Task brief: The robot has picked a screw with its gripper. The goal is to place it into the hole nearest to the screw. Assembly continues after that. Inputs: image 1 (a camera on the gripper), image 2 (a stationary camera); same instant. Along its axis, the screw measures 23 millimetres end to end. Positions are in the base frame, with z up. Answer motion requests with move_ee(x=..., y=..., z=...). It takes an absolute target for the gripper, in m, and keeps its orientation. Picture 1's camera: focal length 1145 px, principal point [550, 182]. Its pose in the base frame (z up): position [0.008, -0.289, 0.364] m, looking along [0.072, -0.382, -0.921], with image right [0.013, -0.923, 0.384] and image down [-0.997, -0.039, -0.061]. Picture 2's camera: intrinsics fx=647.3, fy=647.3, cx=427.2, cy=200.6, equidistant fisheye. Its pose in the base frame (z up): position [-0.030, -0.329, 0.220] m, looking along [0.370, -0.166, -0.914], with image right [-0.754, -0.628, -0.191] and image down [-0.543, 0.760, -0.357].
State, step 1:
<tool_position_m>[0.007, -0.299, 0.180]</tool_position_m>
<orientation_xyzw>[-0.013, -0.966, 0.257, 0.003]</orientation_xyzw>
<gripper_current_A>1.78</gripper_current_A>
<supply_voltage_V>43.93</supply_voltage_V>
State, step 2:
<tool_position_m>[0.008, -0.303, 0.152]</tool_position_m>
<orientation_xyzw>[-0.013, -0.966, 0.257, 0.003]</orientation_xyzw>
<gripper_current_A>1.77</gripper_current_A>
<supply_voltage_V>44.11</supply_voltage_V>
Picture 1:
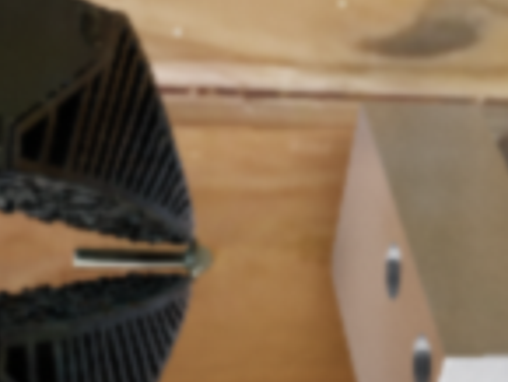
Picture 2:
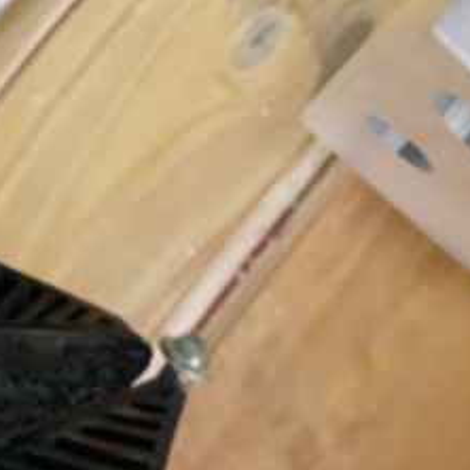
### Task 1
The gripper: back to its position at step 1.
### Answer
move_ee(x=0.007, y=-0.299, z=0.180)
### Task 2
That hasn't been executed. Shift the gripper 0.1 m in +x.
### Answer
move_ee(x=0.108, y=-0.303, z=0.152)
